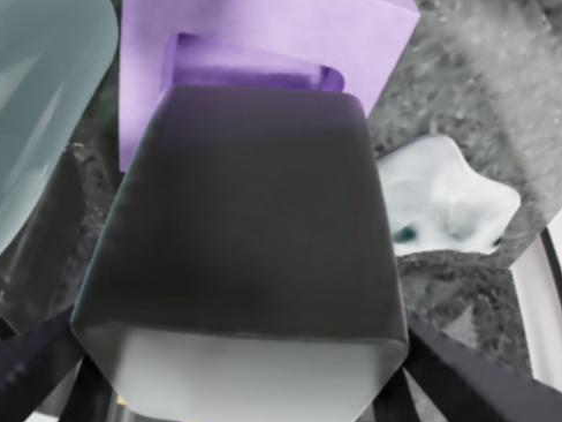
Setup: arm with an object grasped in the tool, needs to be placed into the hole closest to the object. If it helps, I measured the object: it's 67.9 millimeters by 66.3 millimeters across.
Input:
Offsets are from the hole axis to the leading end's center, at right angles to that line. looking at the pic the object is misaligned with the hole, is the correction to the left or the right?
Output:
to the left
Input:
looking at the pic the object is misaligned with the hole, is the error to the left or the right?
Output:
to the right
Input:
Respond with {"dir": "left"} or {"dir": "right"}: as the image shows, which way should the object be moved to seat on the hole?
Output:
{"dir": "left"}
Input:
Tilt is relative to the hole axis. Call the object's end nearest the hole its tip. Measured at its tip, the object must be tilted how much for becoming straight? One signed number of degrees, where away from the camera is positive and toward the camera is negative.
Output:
-6°
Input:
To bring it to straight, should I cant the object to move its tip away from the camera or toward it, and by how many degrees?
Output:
Tip toward the camera, 6°
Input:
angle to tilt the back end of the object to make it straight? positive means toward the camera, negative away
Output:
-6°
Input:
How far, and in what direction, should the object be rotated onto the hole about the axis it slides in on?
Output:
13 degrees clockwise
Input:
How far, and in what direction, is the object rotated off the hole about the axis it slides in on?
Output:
13 degrees counterclockwise
